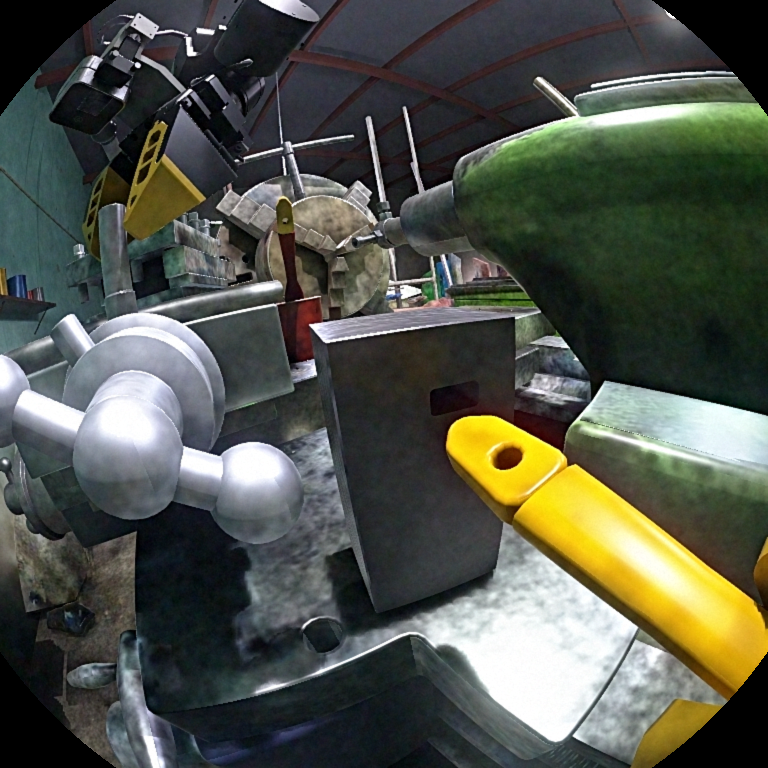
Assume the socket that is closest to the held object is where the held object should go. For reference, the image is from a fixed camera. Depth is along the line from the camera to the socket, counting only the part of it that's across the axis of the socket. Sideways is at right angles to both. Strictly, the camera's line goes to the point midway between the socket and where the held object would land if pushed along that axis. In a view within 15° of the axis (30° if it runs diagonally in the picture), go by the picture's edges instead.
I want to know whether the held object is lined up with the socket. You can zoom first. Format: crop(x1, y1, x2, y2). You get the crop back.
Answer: crop(310, 280, 660, 630)
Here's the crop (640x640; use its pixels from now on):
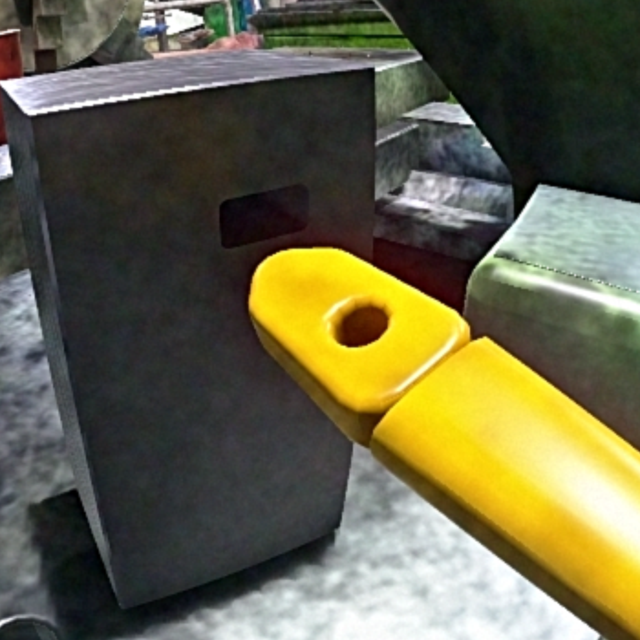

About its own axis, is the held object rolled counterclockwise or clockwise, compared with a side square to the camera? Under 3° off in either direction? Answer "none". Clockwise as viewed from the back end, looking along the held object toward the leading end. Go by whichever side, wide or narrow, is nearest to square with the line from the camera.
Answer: clockwise

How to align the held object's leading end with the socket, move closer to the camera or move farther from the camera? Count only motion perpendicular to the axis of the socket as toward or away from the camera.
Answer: farther

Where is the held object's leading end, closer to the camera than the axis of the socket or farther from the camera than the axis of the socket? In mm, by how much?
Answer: 4.8 mm closer

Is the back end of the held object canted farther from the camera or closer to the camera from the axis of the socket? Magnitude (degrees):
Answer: 1° farther

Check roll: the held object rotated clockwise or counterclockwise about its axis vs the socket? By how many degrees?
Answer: 19° counterclockwise
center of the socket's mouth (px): (265, 215)
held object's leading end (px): (273, 276)
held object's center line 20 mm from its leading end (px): (383, 359)
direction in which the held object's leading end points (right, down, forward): [-0.31, -0.27, 0.91]
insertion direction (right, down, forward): [-0.30, -0.26, 0.92]
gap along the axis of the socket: 15.0 mm
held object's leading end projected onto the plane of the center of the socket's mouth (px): (219, 233)
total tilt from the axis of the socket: 1°
